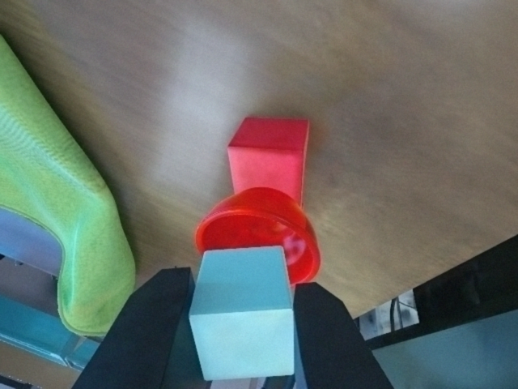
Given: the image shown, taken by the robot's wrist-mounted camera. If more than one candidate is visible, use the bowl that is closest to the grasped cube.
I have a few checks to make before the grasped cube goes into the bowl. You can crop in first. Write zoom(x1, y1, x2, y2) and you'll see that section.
zoom(70, 69, 390, 389)
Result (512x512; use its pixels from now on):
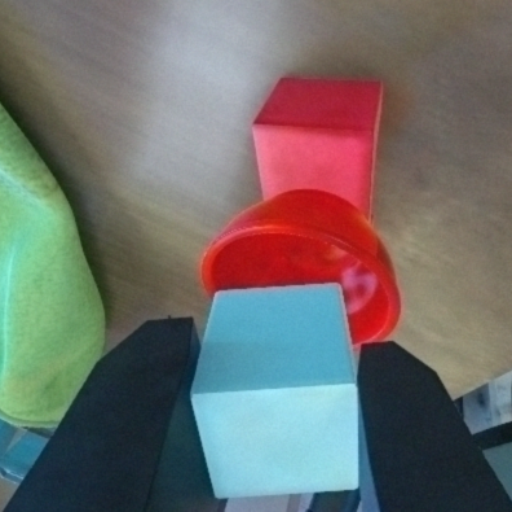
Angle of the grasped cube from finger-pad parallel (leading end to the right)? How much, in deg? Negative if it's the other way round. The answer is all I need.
0
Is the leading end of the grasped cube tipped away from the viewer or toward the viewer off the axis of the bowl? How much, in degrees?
19° away
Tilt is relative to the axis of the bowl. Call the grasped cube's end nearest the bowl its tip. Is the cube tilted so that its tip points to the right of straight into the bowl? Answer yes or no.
no
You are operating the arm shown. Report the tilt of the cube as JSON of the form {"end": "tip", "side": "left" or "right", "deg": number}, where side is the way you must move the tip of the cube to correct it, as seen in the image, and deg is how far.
{"end": "tip", "side": "right", "deg": 11}
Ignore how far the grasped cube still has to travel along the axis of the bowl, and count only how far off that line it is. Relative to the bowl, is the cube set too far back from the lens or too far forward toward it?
Too far forward toward the lens, 7.9 mm.
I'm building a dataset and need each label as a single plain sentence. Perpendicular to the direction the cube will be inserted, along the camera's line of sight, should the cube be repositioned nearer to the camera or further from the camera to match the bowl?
It should be repositioned further from the camera.
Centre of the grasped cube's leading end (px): [283, 333]
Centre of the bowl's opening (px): [296, 299]
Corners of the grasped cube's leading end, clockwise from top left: [215, 287], [340, 279], [343, 374], [232, 381]
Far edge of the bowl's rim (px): [283, 344]
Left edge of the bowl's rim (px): [209, 273]
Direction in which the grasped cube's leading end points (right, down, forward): [-0.03, -0.42, 0.91]
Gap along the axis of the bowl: 13.8 mm
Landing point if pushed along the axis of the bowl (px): [299, 278]
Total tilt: 21°
